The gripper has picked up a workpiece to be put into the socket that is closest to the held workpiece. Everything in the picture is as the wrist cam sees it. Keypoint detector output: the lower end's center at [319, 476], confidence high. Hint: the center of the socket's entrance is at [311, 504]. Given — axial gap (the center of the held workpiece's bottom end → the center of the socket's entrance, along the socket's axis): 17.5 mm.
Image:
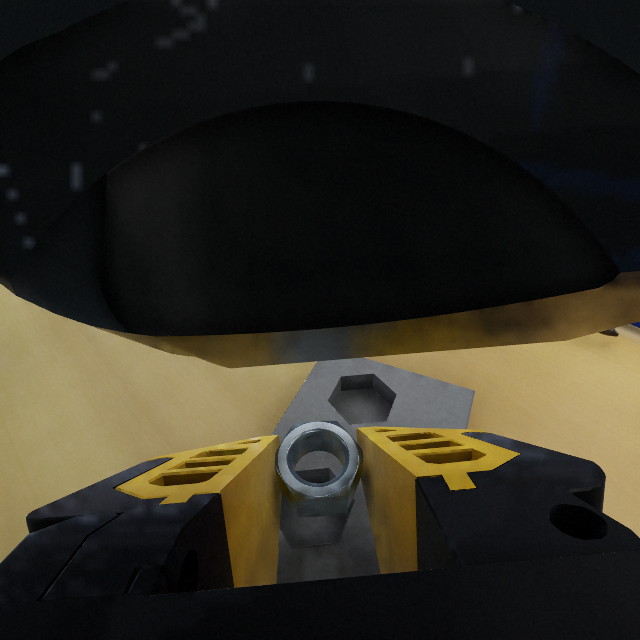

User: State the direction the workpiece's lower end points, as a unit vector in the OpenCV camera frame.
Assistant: [0.02, 0.74, 0.67]
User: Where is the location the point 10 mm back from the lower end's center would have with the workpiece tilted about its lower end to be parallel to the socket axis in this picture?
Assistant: [317, 458]
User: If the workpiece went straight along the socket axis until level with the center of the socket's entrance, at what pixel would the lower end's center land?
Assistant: [321, 504]
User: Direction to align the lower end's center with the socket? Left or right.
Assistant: Left
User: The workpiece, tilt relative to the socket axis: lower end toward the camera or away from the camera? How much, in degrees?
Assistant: 1° away
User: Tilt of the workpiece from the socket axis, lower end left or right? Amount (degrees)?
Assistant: 1° left
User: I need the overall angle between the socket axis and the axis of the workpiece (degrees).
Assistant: 1
